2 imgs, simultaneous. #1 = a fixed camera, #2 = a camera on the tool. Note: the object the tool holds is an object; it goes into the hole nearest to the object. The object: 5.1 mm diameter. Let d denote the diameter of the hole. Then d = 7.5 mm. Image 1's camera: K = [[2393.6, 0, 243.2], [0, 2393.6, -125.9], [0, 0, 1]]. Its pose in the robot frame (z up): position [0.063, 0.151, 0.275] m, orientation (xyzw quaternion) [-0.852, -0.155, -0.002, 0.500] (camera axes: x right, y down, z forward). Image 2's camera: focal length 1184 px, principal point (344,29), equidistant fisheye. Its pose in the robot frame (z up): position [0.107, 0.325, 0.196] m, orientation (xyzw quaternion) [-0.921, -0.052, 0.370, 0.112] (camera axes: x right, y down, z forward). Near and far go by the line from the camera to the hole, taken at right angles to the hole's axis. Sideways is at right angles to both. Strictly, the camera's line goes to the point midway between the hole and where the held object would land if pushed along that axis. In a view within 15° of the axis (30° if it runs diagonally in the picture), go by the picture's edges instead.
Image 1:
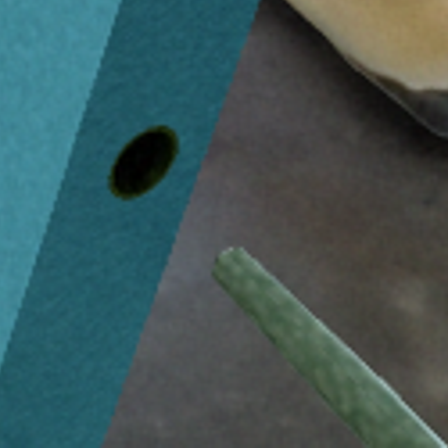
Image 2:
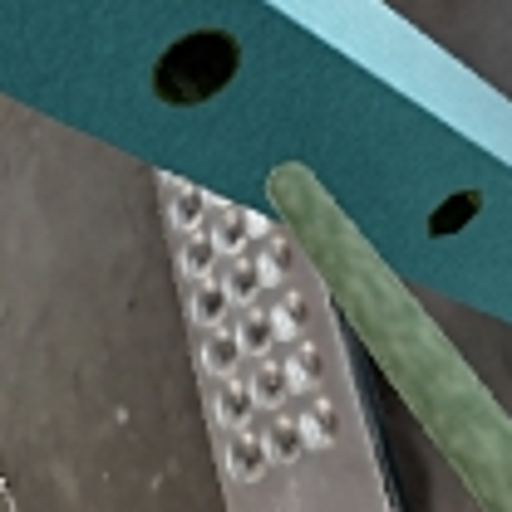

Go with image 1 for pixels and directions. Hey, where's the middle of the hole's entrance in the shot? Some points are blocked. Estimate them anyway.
(143,162)

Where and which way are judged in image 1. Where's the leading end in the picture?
(222,258)

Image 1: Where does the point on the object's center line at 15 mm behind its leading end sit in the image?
(321,359)

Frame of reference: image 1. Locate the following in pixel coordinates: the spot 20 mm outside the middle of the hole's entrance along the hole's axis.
(273,280)

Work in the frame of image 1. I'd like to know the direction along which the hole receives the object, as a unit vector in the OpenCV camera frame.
[-0.63, -0.48, 0.61]

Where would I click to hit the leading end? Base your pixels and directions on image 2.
(280,172)

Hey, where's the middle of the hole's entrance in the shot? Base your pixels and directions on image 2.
(196,68)

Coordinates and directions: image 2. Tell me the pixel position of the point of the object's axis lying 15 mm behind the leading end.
(376,303)

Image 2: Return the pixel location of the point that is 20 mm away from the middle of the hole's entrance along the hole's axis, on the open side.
(302,219)

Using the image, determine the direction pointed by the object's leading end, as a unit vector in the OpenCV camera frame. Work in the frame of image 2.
[-0.51, -0.59, 0.63]

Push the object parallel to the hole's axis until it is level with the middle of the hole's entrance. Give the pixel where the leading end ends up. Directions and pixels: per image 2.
(212,76)

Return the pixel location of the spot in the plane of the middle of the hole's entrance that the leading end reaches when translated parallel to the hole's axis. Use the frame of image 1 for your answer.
(138,180)

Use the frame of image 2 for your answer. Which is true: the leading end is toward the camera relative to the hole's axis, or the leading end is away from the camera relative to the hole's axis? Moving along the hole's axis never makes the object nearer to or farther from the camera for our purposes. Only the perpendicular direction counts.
Away

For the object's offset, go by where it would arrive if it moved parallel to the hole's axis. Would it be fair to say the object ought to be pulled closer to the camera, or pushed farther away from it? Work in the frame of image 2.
pulled

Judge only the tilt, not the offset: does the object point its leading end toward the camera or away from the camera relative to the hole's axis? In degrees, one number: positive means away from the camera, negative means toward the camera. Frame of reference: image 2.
-3
